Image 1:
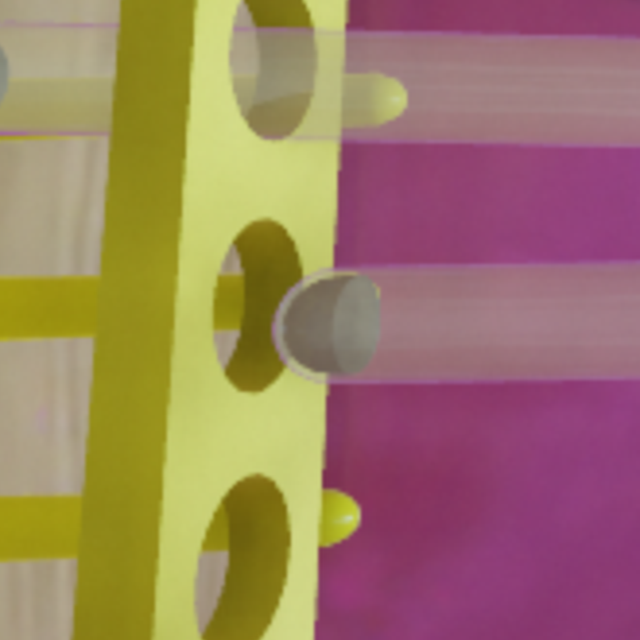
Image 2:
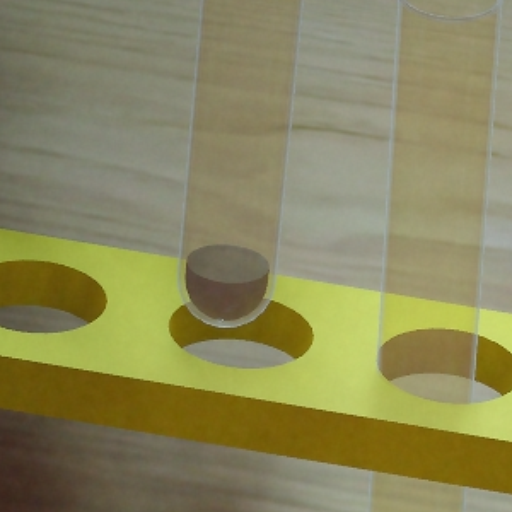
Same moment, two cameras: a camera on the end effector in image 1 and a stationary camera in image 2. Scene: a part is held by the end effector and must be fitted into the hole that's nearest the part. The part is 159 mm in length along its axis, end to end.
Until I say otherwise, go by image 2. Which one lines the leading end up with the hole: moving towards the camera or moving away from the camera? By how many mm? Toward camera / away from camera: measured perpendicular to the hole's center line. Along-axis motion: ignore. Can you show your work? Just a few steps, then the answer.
Image 2: leading end at [222, 321], hole at [241, 331]
Image 1: leading end at [281, 325], hole at [260, 305]
Let g be the gap along the axis, d the offset away from image 2's camera, and s the offset to the right in image 2
s ≈ -3.0 mm
In image 2 it looks 1.1 mm out along the axis: 0.86 g + 0.5 d = 1.1
In image 1 it looks 2.6 mm out along the axis: 0.89 g - 0.46 d - 0.07 s = 2.6
Solving: g = 2.0 mm, d = -1.3 mm
So: Away, 1.3 mm

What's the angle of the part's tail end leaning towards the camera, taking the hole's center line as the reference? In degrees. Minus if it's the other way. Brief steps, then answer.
Leading end at [222, 321]
50 mm back along its center line: [250, 23]
If it were straight, that would be at [251, 29]
The difference has a component of 5.5 px away from the camera
At about 3.02 px/mm, that's 5.5 / 3.02 = 1.8 mm
Its tail end leans asin(1.8 / 50) = 2° that way, so its leading end points towards the camera
So: -2
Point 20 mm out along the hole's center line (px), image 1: [415, 300]
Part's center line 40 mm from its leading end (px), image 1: [586, 320]
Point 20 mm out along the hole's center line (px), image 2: [252, 217]
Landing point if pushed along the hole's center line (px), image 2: [221, 333]
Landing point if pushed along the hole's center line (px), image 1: [265, 326]

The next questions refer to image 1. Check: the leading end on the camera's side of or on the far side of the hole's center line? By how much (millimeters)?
Far side, 1.6 mm
